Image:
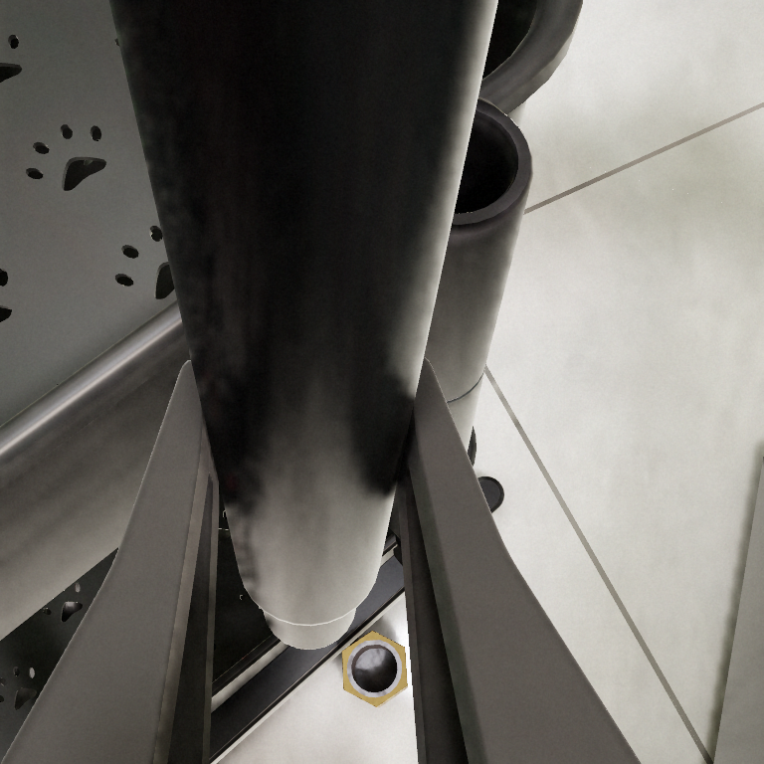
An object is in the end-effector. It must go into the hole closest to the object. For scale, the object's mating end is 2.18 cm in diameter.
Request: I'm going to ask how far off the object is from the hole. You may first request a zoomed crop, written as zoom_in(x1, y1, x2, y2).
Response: zoom_in(120, 414, 470, 764)
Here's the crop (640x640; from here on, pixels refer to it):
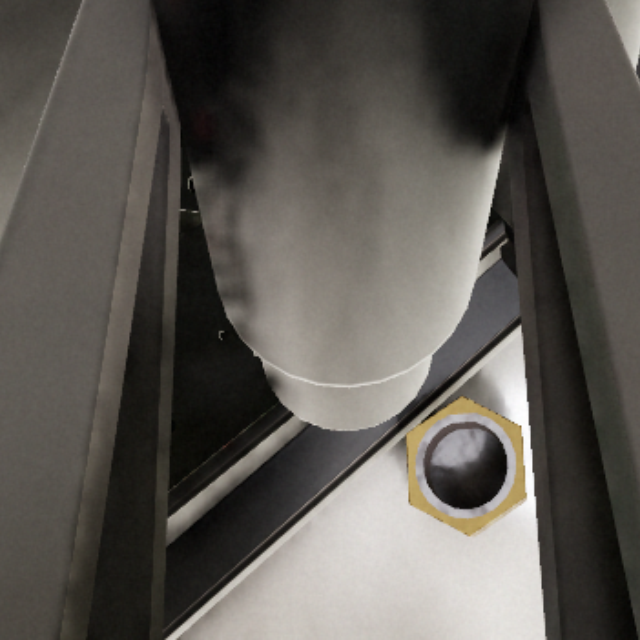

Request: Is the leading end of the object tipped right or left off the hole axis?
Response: Left

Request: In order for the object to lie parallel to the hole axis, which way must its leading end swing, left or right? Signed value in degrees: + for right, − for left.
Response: +5.9

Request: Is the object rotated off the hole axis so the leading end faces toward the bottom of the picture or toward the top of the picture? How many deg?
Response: 9.5° down

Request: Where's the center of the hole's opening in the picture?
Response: (465, 464)

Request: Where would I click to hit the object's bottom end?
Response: (347, 346)

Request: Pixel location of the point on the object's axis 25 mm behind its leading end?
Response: (347, 283)

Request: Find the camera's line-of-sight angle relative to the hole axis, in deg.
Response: 3.6

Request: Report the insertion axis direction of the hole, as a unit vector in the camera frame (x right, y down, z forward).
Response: [0.03, 0.36, 0.93]

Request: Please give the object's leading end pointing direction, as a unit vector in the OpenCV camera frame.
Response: [-0.07, 0.50, 0.86]

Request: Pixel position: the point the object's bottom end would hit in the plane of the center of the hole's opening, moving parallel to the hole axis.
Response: (459, 464)

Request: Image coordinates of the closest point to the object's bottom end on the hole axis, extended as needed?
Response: (362, 346)
